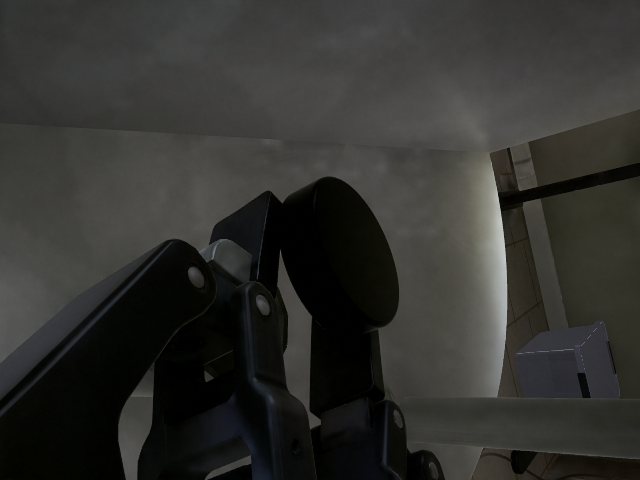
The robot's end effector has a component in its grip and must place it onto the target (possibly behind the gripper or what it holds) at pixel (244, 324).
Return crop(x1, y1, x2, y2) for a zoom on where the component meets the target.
crop(90, 60, 460, 430)
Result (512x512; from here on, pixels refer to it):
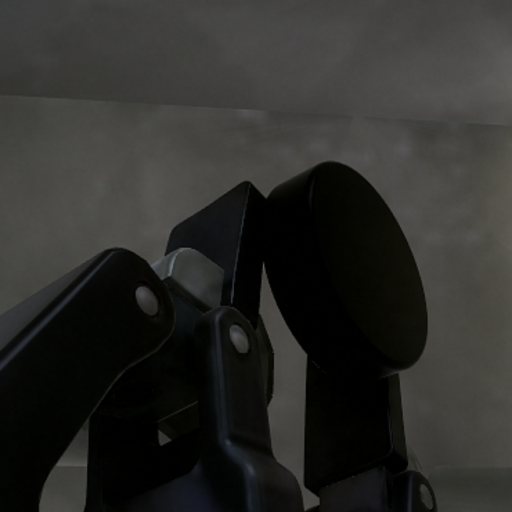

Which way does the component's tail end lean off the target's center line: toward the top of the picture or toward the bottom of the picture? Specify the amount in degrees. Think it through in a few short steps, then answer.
Leading end at x=327, y=281
10 mm back along its center line: x=367, y=264
If it were straight, that would be at x=365, y=273
The difference has a component of 9.4 px toward the top of the picture
At about 4.91 px/mm, that's 9.4 / 4.91 = 1.9 mm
Its tail end leans asin(1.9 / 10) = 11° that way, so its leading end points toward the bottom of the picture
Answer: up, 11°

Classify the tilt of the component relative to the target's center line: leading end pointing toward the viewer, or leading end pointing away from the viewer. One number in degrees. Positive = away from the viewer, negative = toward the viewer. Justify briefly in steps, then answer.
If it were straight, the component would be seen about 51° from end-on
It's seen about 62° from end-on
Its tail end leans 62 - 51 = 11° away from the viewer, so its leading end points toward the viewer
Answer: -11

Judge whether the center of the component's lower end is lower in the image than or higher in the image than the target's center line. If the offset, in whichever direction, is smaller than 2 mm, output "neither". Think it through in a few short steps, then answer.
Leading end at x=327, y=281, target at x=213, y=366
Gap along the axis ≈ 27.8 mm
Pushed straight on, it lands at x=237, y=299
Its miss has a component of 62.6 px toward the top of the picture
Scale that way ≈ 4.39 px/mm
Offset = 62.6 / 4.39 = 14.3 mm
Answer: higher

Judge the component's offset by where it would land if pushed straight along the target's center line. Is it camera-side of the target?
No.

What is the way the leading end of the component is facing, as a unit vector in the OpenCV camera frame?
[-0.81, 0.37, 0.46]

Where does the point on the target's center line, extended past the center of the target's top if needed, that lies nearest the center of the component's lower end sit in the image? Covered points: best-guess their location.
x=305, y=355
